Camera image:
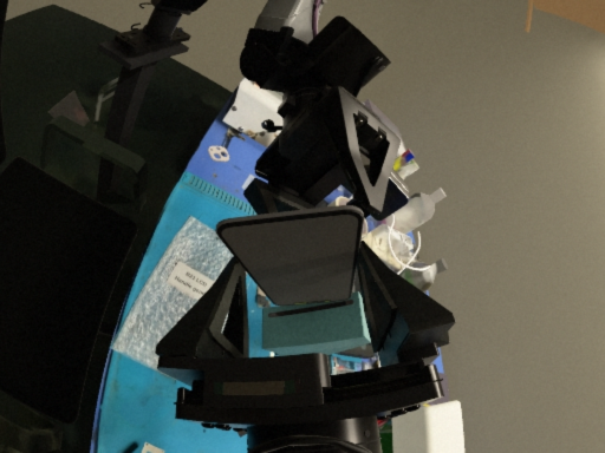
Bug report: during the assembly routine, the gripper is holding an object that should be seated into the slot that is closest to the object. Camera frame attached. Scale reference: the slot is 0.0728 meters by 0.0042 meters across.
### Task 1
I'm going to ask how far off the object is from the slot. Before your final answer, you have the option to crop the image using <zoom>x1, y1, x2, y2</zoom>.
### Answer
<zoom>120, 90, 400, 370</zoom>
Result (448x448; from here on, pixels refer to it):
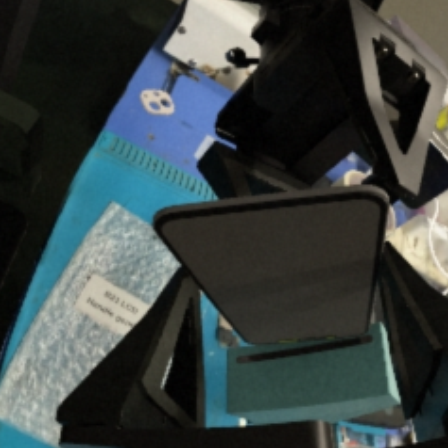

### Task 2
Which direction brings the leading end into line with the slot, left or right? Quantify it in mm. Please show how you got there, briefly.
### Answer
Leading end at (307, 339), slot at (301, 351)
Gap along the axis ≈ 7.9 mm
Pushed straight in, it lands at (311, 342)
Its miss has a component of 10.9 px right
Scale that way ≈ 1.59 px/mm
Offset = 10.9 / 1.59 = 6.9 mm
Answer: left, 6.9 mm

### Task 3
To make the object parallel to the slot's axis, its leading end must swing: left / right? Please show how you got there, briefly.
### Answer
Leading end at (307, 339)
50 mm back along its center line: (298, 311)
If it were straight, that would be at (271, 308)
The difference has a component of 25.2 px right
At about 1.96 px/mm, that's 25.2 / 1.96 = 12.9 mm
Its tail end leans asin(12.9 / 50) = 15° that way, so its leading end points left
Answer: right

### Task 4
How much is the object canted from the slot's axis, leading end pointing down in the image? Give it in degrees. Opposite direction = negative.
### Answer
-3

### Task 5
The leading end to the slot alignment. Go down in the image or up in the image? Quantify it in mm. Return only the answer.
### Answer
down, 4.3 mm

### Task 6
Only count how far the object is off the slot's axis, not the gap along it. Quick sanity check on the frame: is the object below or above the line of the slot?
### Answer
Above

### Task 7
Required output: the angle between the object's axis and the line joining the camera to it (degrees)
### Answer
16 deg

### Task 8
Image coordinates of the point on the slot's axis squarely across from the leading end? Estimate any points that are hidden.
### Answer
(296, 347)
